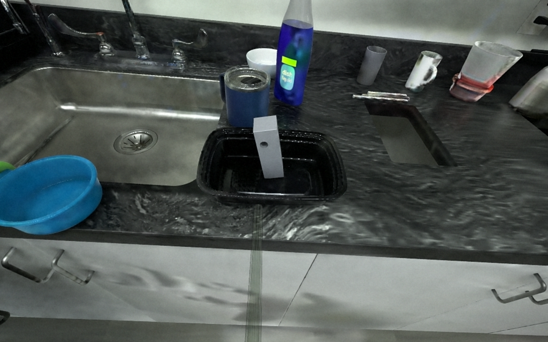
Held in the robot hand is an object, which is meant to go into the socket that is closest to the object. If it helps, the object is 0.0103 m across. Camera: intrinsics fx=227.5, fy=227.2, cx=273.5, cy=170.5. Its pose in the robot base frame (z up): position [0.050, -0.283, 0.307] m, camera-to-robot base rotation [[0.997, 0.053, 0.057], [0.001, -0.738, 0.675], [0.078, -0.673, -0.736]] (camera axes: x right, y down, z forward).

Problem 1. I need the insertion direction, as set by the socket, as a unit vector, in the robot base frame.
[-0.03, 1.00, 0.00]
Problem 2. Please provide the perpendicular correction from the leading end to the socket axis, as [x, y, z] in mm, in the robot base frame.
[6.6, 0.2, -2.1]
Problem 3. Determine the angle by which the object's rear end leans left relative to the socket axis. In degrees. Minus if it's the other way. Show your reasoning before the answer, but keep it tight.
Leading end at [258, 207]
50 mm back along its center line: [257, 239]
If it were straight, that would be at [257, 249]
The difference has a component of 0.4 px left
At about 1.01 px/mm, that's 0.4 / 1.01 = 0.4 mm
Its rear end leans asin(0.4 / 50) = 0° that way
Final answer: 0
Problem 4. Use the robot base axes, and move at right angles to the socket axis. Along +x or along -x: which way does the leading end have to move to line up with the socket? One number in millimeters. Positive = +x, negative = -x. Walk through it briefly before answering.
Move right ≈ 6.5 mm, along [1.00, 0.03, 0.03]
Move farther from the camera ≈ 2.3 mm, along [0.03, 0.00, -1.00]
x: 6.5 × 1.0 + 2.3 × 0.03 = 6.6 mm
Final answer: 6.6
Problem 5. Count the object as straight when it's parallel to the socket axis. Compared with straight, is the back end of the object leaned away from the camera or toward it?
Toward the camera
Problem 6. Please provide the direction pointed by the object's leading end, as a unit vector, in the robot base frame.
[-0.01, 0.94, -0.33]
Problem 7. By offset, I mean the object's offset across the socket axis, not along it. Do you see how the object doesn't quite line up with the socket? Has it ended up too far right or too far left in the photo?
It's ended up too far left.
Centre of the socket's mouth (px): [263, 144]
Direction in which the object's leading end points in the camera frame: [-0.04, -0.47, 0.88]
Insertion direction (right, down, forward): [-0.03, -0.74, 0.67]
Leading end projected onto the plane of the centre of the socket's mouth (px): [259, 143]
